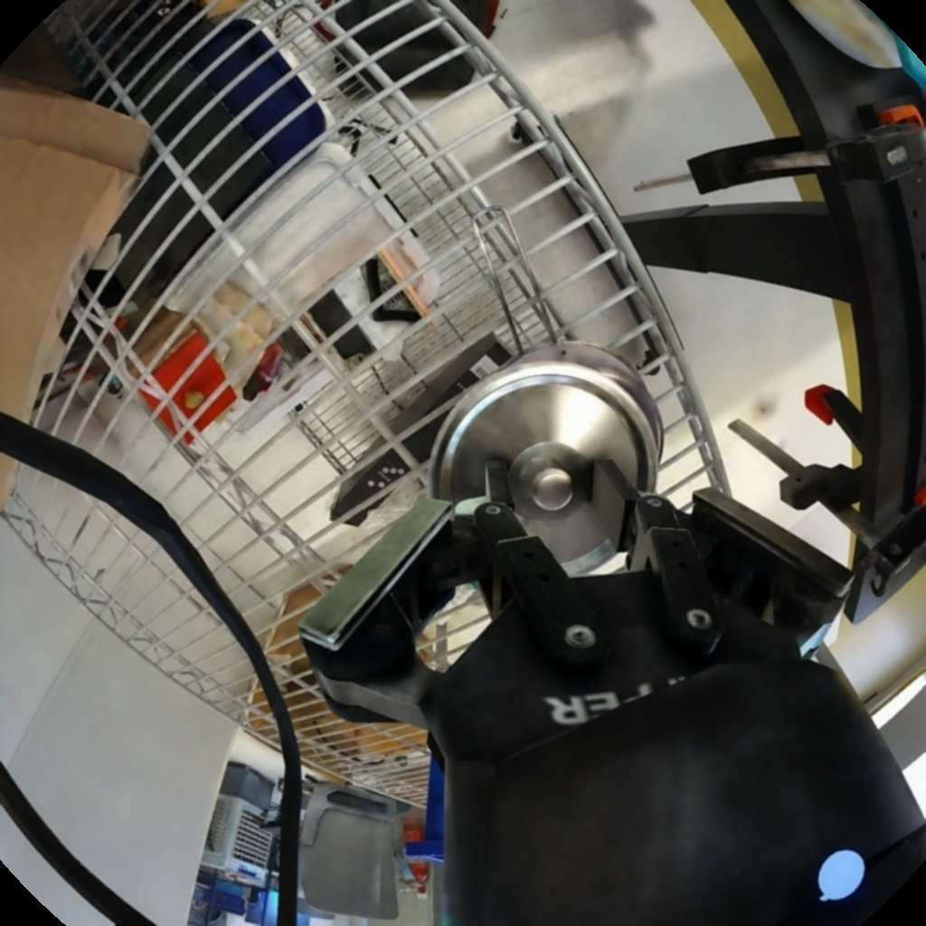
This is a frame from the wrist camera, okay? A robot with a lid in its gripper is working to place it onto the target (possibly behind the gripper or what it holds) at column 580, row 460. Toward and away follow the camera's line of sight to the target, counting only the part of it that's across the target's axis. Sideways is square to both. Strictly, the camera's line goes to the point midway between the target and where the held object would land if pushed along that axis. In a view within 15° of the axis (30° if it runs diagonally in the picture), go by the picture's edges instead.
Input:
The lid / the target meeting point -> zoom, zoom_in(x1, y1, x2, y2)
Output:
zoom_in(330, 250, 770, 690)
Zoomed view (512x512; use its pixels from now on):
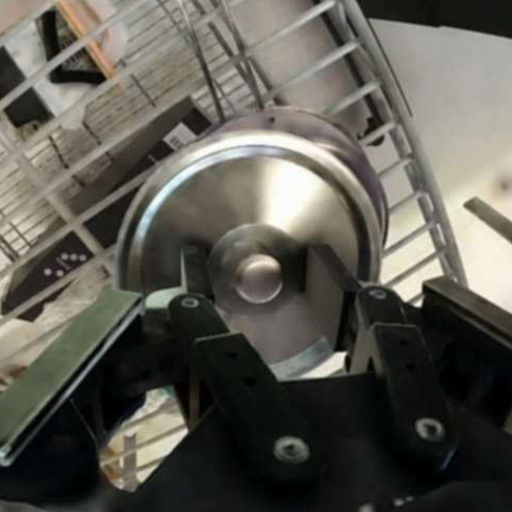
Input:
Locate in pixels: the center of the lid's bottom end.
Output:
(253, 268)
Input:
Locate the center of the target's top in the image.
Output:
(291, 244)
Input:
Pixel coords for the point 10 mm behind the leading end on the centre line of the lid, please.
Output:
(258, 277)
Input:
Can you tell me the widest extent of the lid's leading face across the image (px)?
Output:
230 px
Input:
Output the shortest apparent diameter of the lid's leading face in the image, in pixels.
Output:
216 px
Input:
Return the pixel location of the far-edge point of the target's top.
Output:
(324, 319)
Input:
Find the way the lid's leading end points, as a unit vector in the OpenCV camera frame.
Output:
[0.01, -0.27, 0.96]
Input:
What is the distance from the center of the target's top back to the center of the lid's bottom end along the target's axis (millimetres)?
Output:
13.0 mm
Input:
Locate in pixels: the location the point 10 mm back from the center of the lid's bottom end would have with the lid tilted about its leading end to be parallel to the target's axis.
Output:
(259, 283)
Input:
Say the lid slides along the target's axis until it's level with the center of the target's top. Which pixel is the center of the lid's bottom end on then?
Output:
(246, 251)
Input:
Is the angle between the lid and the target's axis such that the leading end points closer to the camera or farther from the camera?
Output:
Farther
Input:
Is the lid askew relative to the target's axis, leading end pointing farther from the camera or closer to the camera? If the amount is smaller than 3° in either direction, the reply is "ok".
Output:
Farther
